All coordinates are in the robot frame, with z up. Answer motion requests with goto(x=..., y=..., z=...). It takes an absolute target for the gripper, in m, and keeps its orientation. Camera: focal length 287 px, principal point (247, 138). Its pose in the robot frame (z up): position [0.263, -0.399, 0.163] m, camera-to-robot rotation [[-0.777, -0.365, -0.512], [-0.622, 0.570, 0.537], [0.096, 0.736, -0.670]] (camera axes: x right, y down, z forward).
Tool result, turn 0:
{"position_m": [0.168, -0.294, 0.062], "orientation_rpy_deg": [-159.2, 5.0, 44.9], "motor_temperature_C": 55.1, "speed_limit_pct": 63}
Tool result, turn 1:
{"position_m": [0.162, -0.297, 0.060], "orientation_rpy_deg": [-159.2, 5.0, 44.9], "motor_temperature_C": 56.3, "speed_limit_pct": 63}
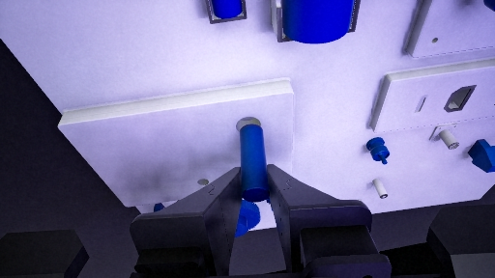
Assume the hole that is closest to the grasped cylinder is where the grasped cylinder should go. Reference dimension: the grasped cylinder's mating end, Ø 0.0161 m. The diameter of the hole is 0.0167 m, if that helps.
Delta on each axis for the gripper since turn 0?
[-0.006, -0.003, -0.002]
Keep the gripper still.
goto(x=0.162, y=-0.297, z=0.060)
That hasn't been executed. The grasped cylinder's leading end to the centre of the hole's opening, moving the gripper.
goto(x=0.165, y=-0.298, z=0.056)
